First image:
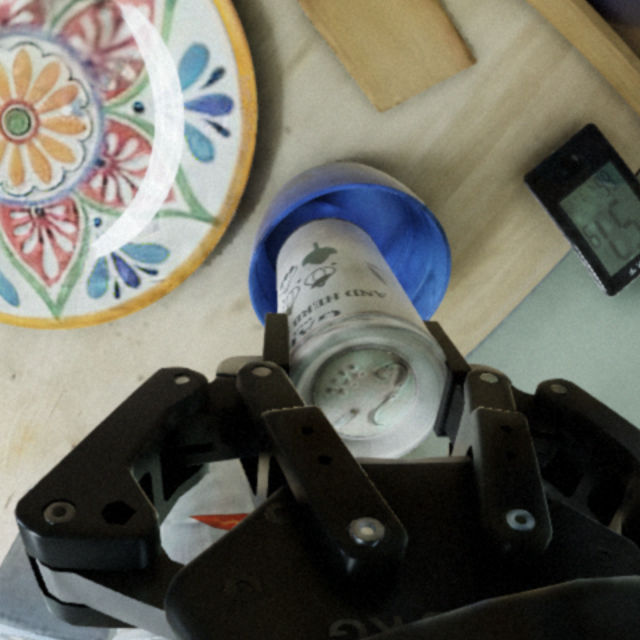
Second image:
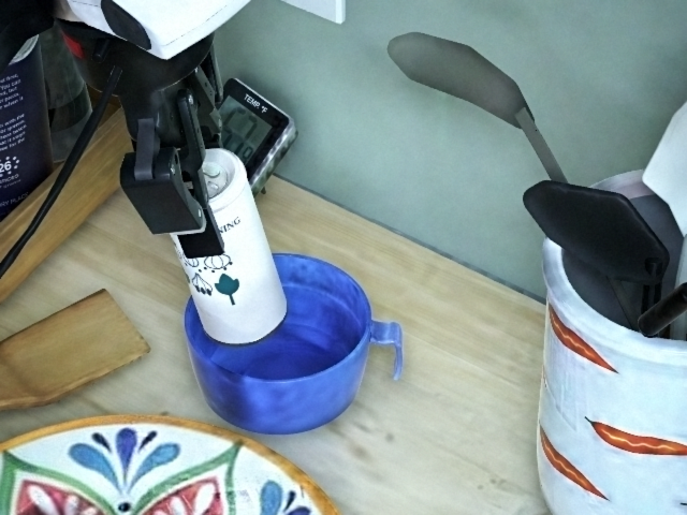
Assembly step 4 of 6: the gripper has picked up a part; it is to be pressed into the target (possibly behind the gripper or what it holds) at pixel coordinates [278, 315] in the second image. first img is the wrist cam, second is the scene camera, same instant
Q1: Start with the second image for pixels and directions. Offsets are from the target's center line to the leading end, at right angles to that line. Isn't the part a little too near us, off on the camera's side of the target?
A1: Yes

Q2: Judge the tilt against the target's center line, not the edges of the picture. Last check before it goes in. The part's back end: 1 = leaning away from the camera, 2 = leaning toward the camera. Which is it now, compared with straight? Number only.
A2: 2

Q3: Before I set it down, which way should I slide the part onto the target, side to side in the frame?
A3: Right

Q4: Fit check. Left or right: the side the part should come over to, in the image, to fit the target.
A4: Right

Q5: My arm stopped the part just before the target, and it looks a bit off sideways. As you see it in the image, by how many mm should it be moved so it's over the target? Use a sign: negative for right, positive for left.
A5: -18.8 mm

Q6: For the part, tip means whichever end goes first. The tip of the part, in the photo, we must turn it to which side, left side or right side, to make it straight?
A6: left

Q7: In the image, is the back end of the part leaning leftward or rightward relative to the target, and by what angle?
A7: Leftward, 11°
